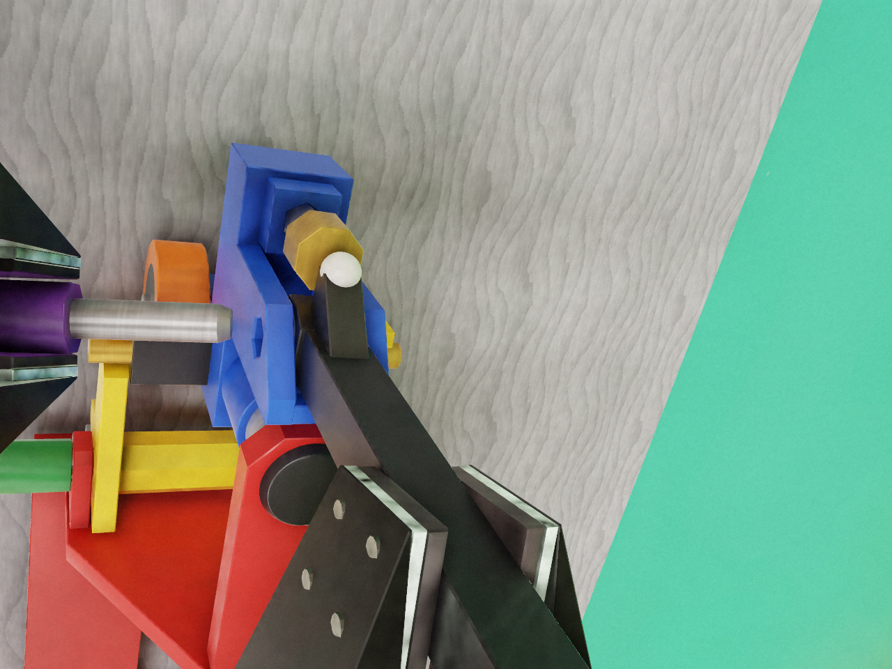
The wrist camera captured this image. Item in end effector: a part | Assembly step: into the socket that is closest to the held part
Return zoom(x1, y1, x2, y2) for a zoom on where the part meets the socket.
zoom(70, 220, 340, 490)
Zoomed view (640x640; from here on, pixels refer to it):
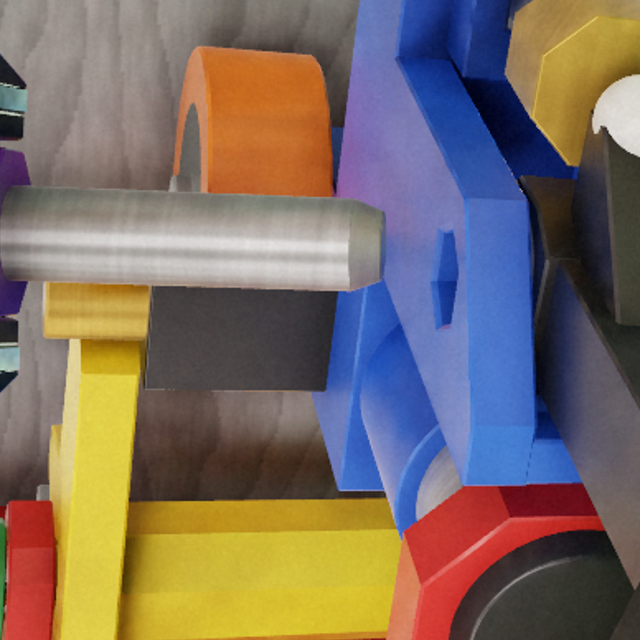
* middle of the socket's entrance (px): [445, 277]
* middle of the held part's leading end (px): [383, 245]
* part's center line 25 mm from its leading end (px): [78, 235]
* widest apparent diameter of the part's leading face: 83 px
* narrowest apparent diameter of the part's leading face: 7 px
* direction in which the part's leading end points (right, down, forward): [0.99, 0.03, 0.17]
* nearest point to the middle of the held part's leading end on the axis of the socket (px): [376, 274]
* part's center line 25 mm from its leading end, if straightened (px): [70, 230]
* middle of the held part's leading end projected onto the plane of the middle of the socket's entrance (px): [453, 249]
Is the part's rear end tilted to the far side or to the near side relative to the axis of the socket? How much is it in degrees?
far side, 16 deg
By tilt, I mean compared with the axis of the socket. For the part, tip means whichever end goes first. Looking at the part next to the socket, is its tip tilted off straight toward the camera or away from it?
Its tip is tilted off toward the camera.
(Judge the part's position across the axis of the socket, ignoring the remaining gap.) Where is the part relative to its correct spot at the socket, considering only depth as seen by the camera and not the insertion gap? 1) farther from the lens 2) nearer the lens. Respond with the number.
2
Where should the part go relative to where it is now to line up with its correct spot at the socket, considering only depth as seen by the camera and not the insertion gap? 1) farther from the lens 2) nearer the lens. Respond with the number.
1
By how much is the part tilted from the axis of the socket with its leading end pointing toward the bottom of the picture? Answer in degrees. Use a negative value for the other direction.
-1
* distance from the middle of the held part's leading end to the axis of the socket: 3.5 mm
